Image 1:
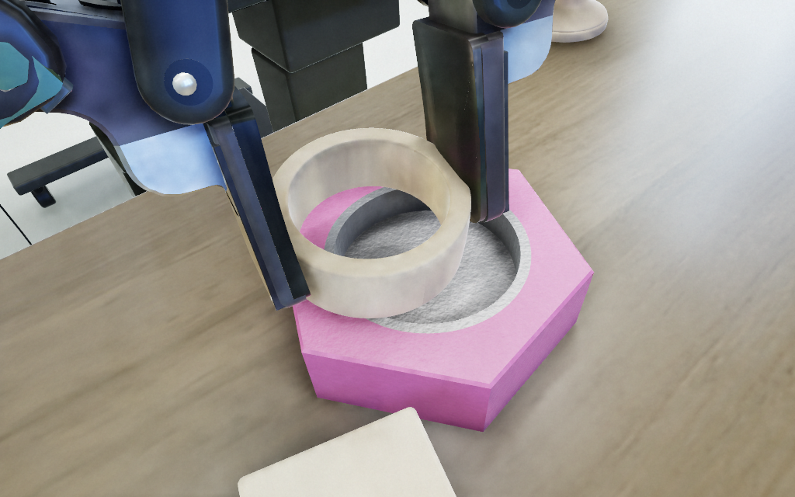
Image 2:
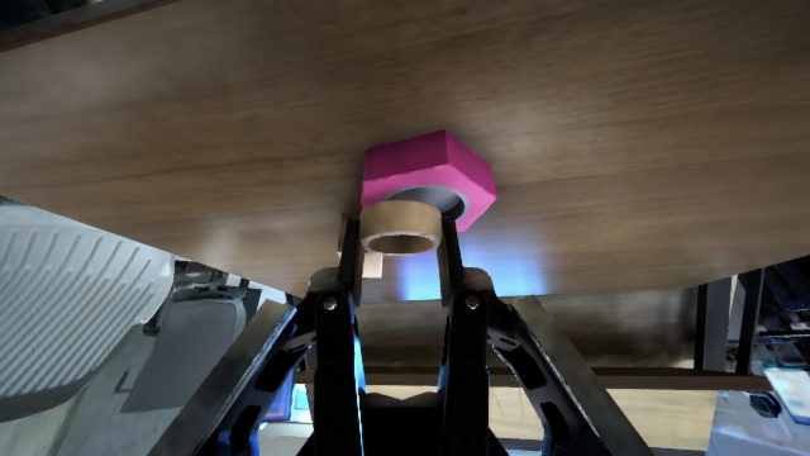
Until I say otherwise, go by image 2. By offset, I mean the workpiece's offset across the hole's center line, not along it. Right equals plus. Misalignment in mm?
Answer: -11.8 mm
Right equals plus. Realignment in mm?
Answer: 11.8 mm
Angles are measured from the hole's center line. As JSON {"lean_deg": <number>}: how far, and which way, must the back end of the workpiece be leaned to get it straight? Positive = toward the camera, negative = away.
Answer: {"lean_deg": 6.0}
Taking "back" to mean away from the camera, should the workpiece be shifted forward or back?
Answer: back
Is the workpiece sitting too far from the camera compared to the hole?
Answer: No
